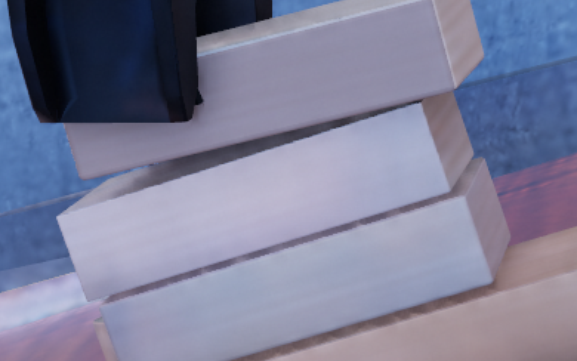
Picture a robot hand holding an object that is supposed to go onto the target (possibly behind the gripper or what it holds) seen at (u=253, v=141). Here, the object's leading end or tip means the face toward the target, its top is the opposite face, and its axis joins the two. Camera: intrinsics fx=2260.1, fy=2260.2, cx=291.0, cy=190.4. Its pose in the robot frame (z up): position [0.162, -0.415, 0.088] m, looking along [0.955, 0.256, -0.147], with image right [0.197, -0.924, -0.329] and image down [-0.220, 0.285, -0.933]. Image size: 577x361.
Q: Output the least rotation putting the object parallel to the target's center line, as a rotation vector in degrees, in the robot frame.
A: [-4, 0, 0]
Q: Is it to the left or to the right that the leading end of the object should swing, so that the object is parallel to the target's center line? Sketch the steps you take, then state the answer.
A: Leading end at (285, 119)
10 mm back along its center line: (268, 58)
If it were straight, that would be at (264, 59)
The difference has a component of 4.1 px to the right
At about 6.41 px/mm, that's 4.1 / 6.41 = 0.6 mm
Its top leans asin(0.6 / 10) = 3° that way, so its leading end points to the left
=> Right
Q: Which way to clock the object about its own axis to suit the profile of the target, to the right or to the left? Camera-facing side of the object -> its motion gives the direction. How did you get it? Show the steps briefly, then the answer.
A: Across its leading end, its midline runs from (107, 162) to (472, 74)
Matched to the target, that would run from (105, 163) to (473, 73)
So it's rolled about 2° to the left
=> Right
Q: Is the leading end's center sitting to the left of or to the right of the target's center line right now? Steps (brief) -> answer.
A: Leading end at (285, 119), target at (253, 141)
Gap along the axis ≈ 2.1 mm
Pushed straight on, it lands at (290, 132)
Its miss has a component of 37.4 px to the right
Scale that way ≈ 6.34 px/mm
Offset = 37.4 / 6.34 = 5.9 mm
=> Right
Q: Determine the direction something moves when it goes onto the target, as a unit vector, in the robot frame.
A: [0.00, 0.00, -1.00]
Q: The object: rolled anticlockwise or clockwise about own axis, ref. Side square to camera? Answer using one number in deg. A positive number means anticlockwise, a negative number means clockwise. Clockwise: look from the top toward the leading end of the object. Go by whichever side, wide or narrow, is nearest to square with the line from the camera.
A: -16
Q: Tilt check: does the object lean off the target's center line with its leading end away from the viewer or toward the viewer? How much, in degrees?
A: 1° away
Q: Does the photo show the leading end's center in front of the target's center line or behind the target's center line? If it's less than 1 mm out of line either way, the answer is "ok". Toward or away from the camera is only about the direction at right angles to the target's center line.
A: In front
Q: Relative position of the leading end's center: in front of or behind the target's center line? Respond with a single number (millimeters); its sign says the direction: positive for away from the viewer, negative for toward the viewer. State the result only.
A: -3.9
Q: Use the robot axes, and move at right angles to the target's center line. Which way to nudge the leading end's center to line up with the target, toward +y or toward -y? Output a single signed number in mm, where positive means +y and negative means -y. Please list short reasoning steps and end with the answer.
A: Move to the right ≈ -5.9 mm, along [0.26, -0.97, 0.00]
Move away from the viewer ≈ 3.9 mm, along [0.97, 0.26, 0.00]
y: -5.9 × -0.97 + 3.9 × 0.26 = 6.7 mm
=> 6.7
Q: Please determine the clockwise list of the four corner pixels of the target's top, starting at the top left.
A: (52, 217), (105, 176), (448, 68), (421, 101)
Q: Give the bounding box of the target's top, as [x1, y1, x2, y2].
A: [52, 68, 448, 217]
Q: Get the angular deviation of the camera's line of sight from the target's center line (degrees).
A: 83
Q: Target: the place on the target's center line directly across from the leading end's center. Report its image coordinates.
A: (249, 129)
